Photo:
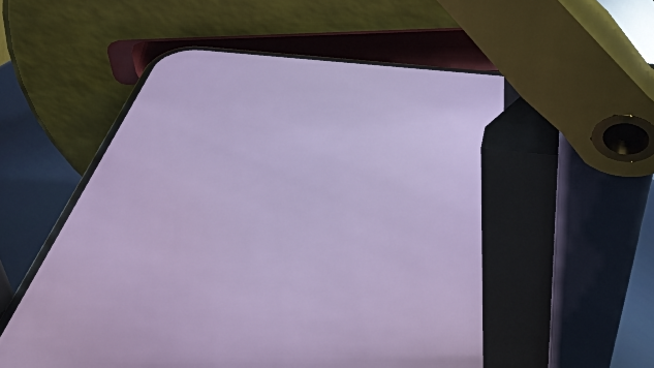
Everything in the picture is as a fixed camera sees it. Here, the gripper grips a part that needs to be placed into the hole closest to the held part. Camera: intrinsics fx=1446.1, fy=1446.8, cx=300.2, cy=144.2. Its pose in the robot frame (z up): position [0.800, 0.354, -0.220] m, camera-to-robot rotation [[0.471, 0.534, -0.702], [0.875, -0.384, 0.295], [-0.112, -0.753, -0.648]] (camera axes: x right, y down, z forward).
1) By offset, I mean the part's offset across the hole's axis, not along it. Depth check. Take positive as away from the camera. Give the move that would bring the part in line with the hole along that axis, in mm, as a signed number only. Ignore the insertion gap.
+1.7
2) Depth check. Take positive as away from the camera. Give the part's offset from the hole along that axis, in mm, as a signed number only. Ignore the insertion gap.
-1.7
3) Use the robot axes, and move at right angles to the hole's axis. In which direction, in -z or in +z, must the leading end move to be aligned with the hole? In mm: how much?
-z, 0.8 mm
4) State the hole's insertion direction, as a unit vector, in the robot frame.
[-0.84, 0.55, 0.00]
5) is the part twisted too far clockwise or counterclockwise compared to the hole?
clockwise
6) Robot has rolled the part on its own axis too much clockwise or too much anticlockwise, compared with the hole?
clockwise
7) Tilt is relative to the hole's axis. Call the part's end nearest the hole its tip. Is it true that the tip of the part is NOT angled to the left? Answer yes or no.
yes
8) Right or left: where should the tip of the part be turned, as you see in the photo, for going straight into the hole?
left
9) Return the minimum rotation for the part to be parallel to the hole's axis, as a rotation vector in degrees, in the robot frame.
[3, 4, 8]
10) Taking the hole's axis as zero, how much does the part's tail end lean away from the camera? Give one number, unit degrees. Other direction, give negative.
-4
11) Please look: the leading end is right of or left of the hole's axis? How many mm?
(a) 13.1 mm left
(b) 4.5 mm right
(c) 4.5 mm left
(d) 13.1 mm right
b
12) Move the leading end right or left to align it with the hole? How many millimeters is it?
left, 4.5 mm
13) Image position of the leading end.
(350, 73)
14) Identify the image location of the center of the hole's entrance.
(328, 55)
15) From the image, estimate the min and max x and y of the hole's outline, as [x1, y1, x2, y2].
[134, 28, 531, 81]
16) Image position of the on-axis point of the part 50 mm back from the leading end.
(286, 247)
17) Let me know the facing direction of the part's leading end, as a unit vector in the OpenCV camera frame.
[0.23, -0.59, 0.78]
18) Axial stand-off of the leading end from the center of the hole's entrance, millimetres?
6.6 mm
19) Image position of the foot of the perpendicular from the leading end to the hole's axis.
(326, 77)
